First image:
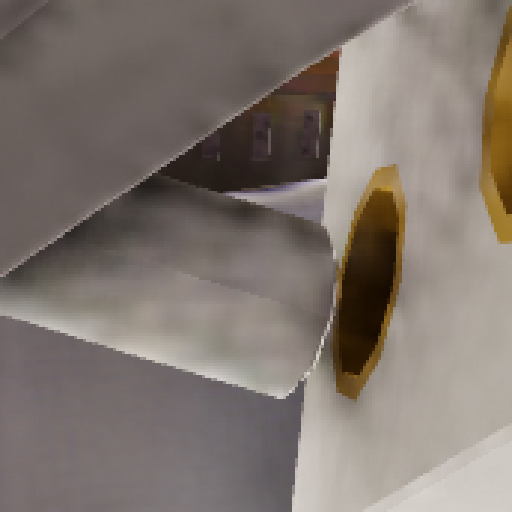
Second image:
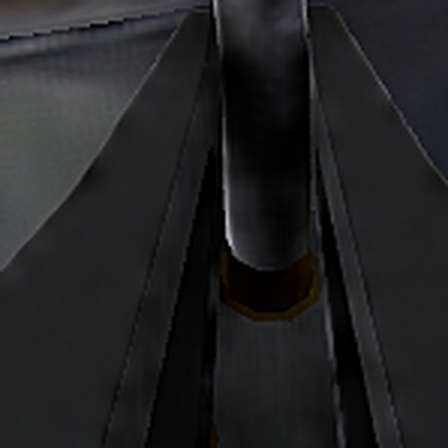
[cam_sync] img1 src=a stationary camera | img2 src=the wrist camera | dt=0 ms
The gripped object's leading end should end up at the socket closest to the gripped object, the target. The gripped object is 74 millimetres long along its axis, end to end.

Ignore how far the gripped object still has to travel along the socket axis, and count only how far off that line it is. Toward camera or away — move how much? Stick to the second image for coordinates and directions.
3 mm toward the camera.
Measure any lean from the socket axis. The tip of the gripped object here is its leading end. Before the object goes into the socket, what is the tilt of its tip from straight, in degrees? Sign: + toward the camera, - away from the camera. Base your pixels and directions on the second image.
-10°
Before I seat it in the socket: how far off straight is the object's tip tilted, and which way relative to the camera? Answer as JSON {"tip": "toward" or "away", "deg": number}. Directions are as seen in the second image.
{"tip": "away", "deg": 10}
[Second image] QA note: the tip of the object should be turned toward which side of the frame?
Left
